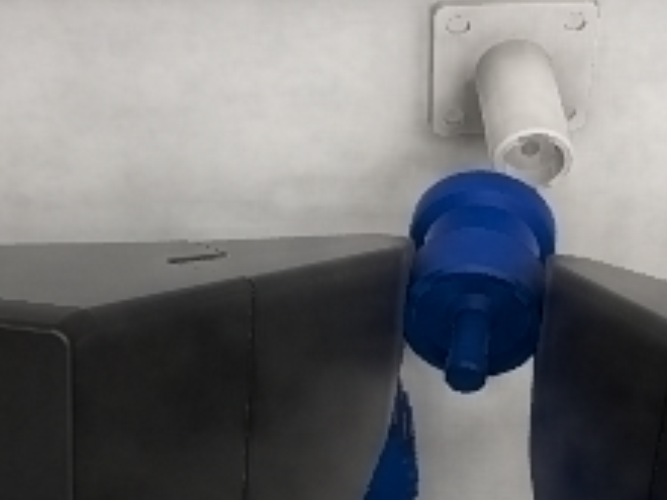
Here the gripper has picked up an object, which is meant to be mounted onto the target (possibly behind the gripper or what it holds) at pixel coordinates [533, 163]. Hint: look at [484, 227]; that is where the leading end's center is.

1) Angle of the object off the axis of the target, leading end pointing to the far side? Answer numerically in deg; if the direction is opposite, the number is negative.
+10
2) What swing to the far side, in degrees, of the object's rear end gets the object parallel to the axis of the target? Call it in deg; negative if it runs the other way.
+10
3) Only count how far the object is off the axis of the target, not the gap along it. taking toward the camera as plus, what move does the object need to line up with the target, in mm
+3 mm
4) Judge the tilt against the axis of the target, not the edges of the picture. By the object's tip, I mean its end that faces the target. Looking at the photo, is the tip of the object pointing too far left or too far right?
It's pointing too far right.
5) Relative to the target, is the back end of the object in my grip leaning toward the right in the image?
No
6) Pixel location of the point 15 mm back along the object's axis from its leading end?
[471, 328]
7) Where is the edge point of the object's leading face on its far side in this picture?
[493, 284]
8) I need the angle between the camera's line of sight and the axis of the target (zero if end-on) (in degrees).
43
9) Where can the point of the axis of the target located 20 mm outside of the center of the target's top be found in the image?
[566, 313]
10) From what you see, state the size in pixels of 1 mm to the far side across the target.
7.4
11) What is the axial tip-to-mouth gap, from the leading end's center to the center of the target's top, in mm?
5
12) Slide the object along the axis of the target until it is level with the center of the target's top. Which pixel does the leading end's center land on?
[478, 193]
